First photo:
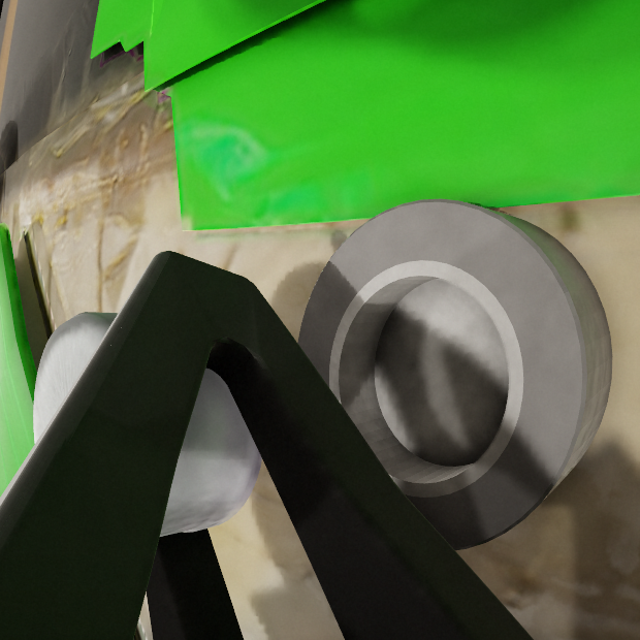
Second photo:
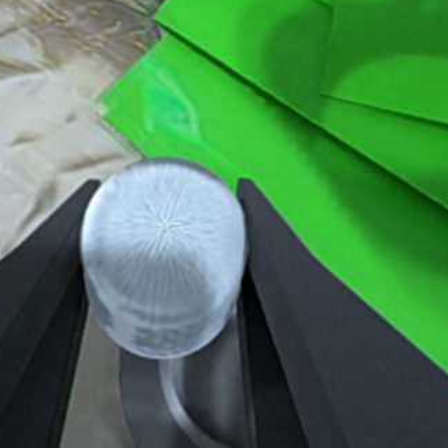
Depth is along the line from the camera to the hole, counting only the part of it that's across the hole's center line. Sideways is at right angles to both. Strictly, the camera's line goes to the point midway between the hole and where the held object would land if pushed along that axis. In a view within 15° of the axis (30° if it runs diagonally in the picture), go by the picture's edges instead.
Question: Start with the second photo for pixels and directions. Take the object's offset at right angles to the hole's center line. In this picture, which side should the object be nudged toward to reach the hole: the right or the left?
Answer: It should be nudged toward the right.
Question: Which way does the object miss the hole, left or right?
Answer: left
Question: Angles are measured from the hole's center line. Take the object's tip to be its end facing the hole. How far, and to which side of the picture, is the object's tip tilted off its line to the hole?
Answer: 3.7° to the left
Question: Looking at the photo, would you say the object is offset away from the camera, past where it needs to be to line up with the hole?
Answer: Yes
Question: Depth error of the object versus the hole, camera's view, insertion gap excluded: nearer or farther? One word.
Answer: farther
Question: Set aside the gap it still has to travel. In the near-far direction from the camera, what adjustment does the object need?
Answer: Move it nearer the camera.
